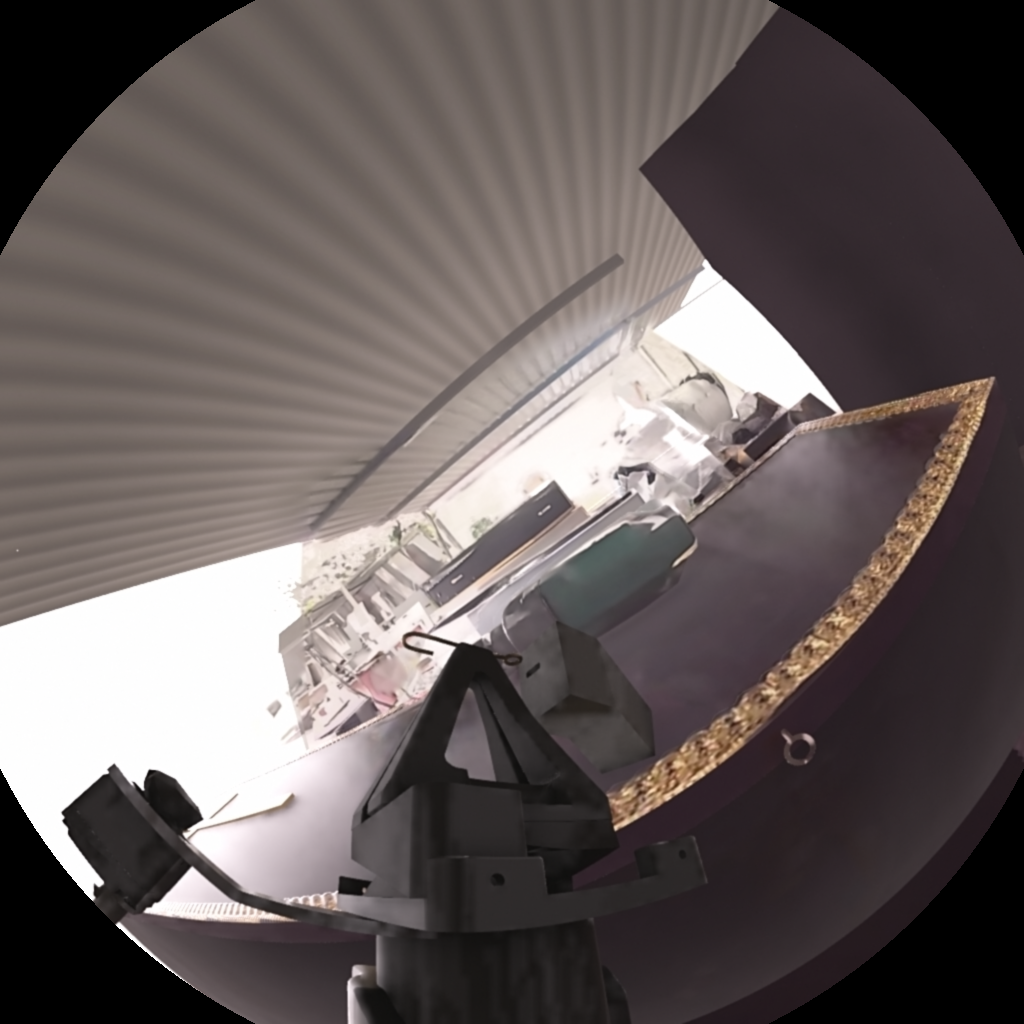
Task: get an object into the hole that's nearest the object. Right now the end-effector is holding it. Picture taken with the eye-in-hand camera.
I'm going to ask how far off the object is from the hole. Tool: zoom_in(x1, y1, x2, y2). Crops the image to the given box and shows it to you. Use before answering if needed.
zoom_in(470, 620, 570, 720)
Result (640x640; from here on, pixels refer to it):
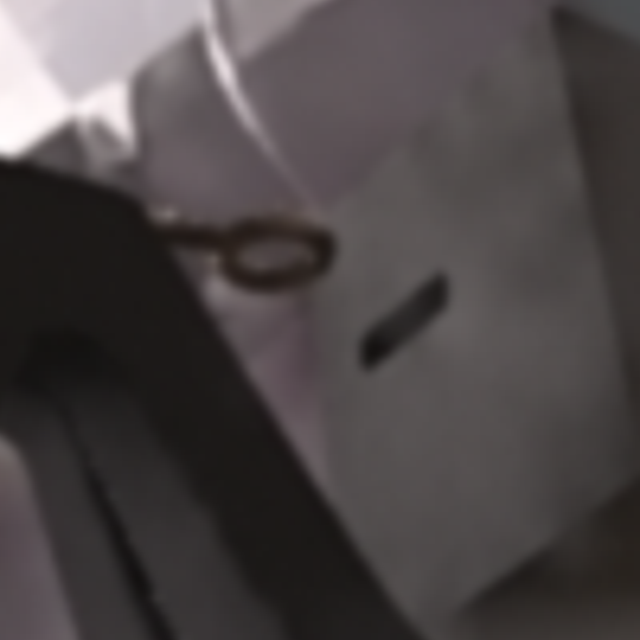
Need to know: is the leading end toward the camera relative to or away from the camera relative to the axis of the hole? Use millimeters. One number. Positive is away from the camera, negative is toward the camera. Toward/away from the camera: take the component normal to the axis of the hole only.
+0.5
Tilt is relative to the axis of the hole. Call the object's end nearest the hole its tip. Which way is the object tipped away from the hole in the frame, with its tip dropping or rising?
rising
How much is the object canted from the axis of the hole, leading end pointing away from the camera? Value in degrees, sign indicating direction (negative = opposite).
-3.4
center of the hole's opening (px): (404, 321)
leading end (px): (330, 265)
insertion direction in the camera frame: [0.81, 0.47, 0.34]
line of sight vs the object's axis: 63.0 degrees
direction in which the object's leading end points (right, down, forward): [0.88, 0.34, 0.33]
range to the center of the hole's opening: 17.1 cm
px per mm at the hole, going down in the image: 14.8
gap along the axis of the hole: 6.6 mm
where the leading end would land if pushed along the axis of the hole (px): (410, 294)
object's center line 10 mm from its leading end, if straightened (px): (204, 216)
